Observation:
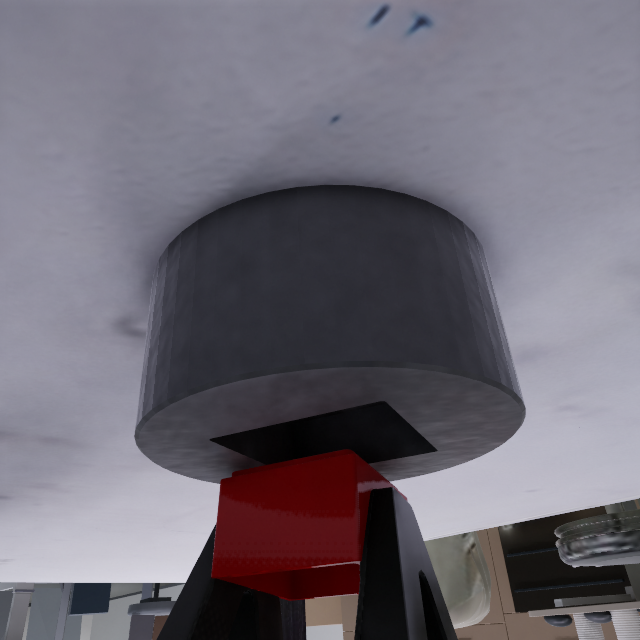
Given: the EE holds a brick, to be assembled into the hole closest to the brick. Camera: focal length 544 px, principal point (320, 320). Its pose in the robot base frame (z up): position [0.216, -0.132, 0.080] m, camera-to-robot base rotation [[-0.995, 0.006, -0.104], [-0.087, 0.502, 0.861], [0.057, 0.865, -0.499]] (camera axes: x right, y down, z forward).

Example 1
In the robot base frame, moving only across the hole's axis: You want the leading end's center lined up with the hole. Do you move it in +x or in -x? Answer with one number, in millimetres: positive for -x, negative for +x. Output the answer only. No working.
1
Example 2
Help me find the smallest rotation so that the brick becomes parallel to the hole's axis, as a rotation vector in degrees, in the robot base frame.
[-5, -3, 0]
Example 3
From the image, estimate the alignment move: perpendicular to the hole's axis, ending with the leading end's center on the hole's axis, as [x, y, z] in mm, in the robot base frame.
[-1.0, -19.3, 0.0]
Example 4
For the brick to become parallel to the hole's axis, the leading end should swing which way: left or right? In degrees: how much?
Left, 3°
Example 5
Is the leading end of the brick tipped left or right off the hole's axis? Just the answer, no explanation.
Right
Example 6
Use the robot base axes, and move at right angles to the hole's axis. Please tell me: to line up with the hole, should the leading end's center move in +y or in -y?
-y
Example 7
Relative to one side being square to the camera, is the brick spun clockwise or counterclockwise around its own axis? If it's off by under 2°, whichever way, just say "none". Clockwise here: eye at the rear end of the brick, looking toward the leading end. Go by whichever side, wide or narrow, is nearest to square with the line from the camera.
Counterclockwise
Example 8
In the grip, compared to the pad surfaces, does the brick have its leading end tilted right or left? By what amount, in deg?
0°
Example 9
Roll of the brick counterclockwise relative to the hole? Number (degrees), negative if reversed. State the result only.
1
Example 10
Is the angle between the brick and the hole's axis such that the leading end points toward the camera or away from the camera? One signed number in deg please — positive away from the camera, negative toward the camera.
6
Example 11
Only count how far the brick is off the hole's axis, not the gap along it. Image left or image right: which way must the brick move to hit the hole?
Image right
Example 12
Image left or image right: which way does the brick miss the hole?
Image left
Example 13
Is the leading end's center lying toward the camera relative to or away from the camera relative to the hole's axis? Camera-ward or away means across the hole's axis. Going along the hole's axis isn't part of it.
Away
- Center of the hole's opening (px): (331, 445)
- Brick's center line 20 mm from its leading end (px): (318, 577)
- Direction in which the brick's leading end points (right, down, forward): [-0.01, -0.81, 0.58]
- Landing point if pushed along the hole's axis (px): (317, 471)
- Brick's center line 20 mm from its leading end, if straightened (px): (323, 578)
